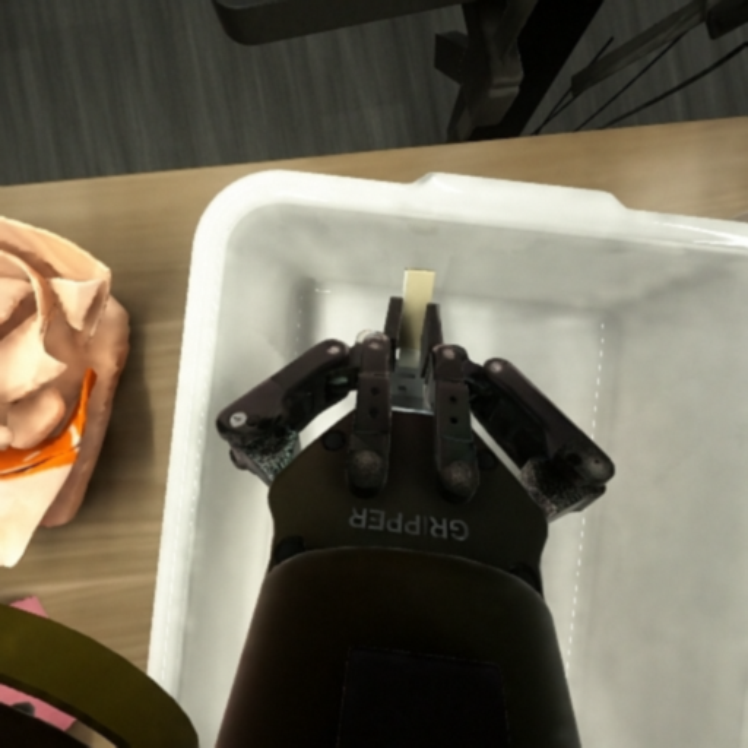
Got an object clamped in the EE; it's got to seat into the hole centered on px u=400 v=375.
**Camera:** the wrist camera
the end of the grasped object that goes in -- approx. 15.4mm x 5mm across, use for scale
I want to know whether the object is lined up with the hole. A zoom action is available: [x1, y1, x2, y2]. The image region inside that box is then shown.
[330, 270, 480, 420]
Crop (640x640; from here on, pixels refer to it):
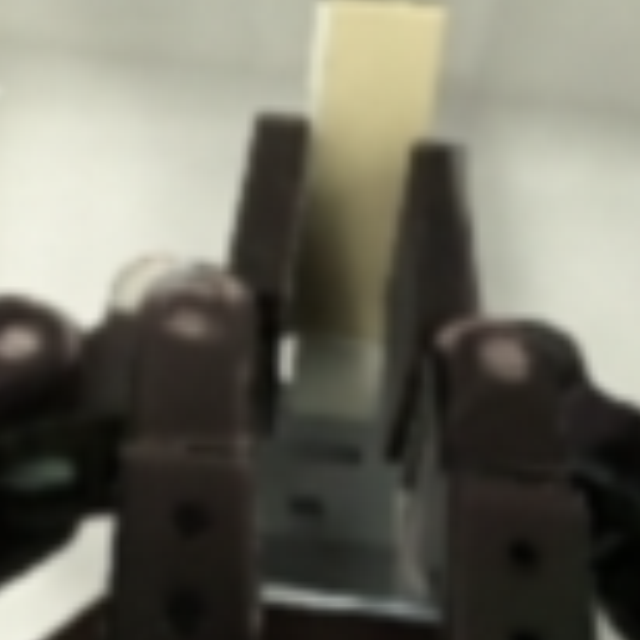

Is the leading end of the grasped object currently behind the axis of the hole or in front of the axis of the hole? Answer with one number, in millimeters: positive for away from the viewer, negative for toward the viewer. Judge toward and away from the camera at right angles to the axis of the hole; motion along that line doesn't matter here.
4.0

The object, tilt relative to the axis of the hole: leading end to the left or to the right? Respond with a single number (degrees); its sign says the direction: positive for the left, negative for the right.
-2

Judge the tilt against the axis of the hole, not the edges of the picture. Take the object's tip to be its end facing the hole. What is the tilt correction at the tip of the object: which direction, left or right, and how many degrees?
Left, 2°
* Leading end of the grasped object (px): (331, 412)
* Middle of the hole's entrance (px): (300, 451)
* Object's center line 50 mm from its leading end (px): (375, 46)
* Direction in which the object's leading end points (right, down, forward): [-0.05, 0.86, 0.51]
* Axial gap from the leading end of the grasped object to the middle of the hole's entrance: 4.5 mm
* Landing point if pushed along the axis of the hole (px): (326, 440)
